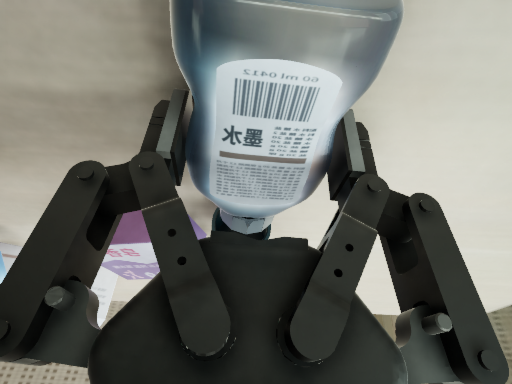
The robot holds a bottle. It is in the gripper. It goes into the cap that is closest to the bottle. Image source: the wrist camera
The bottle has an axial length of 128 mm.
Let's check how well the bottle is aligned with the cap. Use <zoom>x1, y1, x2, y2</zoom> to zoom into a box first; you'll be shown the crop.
<zoom>120, 0, 420, 300</zoom>
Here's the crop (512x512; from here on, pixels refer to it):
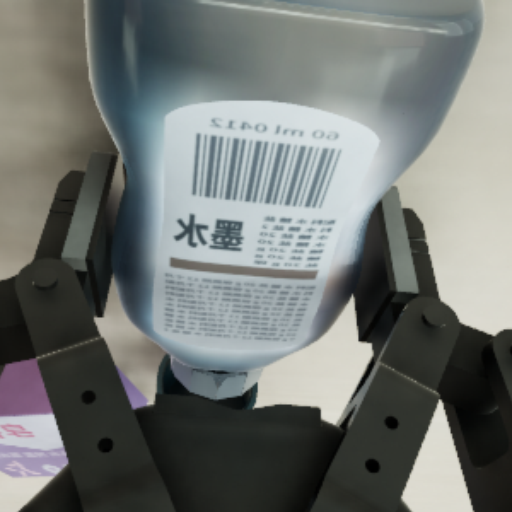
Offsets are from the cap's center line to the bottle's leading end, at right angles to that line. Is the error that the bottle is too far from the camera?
Yes
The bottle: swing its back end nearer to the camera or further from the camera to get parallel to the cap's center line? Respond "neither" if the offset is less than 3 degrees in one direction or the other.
neither
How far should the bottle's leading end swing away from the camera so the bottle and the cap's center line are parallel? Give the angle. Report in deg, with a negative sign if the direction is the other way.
-1.1
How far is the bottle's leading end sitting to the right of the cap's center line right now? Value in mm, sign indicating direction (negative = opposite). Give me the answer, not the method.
2.2
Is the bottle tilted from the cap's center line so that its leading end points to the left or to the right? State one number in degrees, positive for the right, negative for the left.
-1.1
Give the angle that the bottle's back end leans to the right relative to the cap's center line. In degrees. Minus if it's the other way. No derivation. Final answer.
1.1
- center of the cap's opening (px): (207, 382)
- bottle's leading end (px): (217, 355)
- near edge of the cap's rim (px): (201, 423)
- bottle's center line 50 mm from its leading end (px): (234, 267)
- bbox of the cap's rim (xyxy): [162, 345, 251, 422]
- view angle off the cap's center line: 28.2 degrees
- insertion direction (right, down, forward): [-0.10, 0.56, 0.82]
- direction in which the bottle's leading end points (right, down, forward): [-0.12, 0.54, 0.83]
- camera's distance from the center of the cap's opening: 20.3 cm
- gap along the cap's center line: 18.3 mm
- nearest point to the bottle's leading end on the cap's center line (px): (210, 358)
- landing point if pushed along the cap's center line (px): (213, 379)
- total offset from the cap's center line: 2.6 mm
